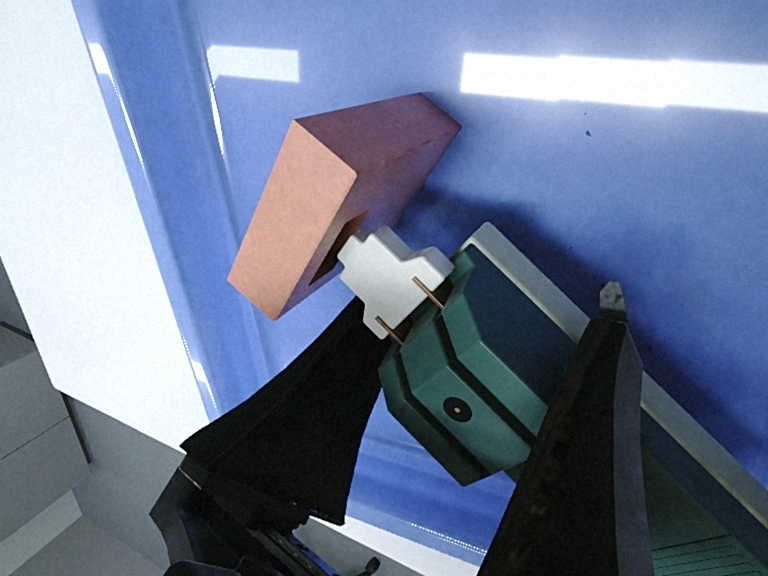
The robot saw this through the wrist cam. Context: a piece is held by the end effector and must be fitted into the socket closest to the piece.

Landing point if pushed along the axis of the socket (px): (347, 237)
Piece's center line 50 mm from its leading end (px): (479, 368)
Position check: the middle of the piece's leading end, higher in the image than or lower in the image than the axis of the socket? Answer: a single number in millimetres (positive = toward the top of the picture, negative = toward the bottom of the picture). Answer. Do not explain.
3.9
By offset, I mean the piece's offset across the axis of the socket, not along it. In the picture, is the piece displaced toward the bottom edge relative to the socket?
No
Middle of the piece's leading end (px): (351, 240)
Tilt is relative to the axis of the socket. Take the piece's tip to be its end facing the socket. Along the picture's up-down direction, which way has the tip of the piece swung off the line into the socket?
Upward
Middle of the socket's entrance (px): (338, 248)
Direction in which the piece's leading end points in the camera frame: [-0.71, -0.70, 0.06]
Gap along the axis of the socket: 1.3 mm
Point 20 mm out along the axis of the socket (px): (392, 294)
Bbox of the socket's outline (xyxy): [307, 207, 371, 287]
